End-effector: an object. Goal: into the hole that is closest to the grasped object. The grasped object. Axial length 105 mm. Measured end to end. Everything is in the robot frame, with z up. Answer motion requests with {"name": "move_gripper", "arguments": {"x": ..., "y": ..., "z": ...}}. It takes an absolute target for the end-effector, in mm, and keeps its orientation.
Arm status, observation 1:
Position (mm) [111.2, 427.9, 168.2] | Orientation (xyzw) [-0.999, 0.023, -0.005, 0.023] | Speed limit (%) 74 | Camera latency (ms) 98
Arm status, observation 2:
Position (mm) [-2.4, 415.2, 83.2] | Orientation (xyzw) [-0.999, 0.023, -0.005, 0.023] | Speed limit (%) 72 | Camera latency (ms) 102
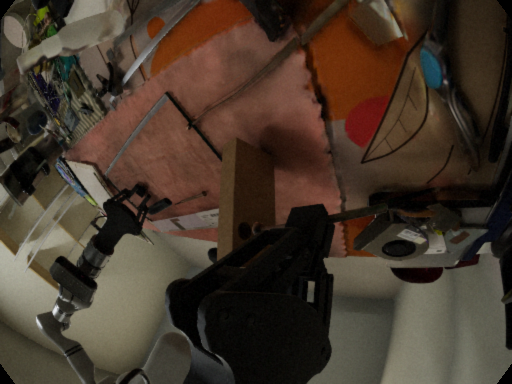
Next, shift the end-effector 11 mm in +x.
{"name": "move_gripper", "arguments": {"x": 8.6, "y": 415.2, "z": 83.2}}
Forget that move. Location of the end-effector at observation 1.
[111.2, 427.9, 168.2]
